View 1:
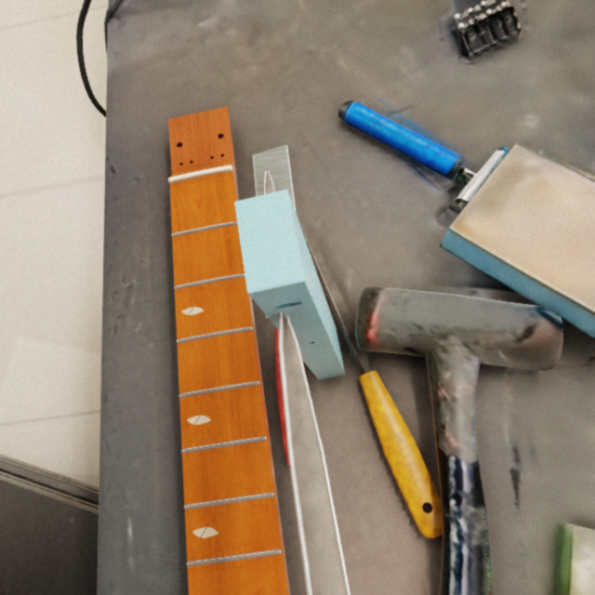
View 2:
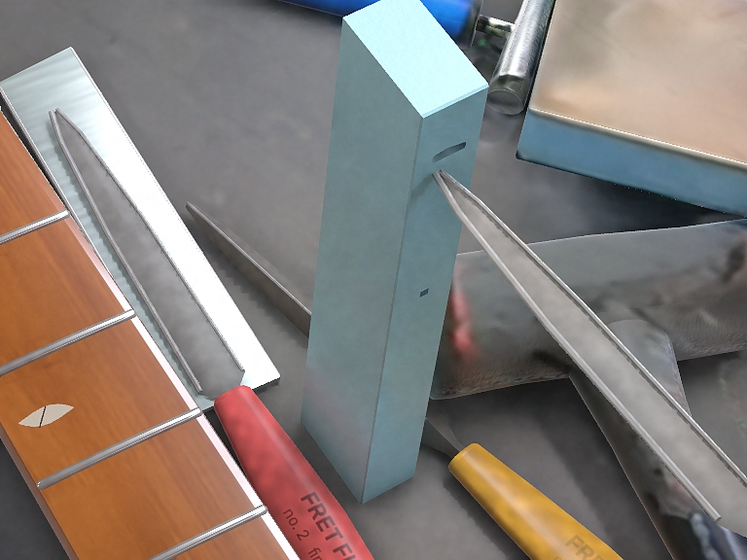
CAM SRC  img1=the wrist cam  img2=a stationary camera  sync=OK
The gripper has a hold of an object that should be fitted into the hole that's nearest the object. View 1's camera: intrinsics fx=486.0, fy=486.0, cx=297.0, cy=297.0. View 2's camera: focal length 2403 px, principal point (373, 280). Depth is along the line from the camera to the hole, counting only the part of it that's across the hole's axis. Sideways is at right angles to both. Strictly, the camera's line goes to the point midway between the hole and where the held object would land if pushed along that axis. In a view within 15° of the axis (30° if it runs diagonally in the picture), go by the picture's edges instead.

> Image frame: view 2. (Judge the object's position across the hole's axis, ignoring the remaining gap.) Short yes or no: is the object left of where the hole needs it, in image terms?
Yes
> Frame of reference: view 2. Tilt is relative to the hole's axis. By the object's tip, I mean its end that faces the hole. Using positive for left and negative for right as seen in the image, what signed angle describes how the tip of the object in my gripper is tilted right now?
3°
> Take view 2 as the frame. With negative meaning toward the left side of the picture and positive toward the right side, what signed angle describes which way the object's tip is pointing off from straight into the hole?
-3°
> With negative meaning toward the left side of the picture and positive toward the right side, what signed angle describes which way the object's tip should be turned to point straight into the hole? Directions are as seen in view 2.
+3°
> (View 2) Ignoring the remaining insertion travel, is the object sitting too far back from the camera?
Yes.
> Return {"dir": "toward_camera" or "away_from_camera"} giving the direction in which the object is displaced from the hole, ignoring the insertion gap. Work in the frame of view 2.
{"dir": "away_from_camera"}
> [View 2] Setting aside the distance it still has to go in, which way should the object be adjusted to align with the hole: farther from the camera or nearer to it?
Nearer
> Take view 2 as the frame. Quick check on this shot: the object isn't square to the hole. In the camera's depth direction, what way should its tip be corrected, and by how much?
Toward the camera, 5°
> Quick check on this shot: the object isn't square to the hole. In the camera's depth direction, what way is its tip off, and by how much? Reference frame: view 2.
Away from the camera, 5°
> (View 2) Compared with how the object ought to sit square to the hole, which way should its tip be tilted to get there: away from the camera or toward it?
Toward it
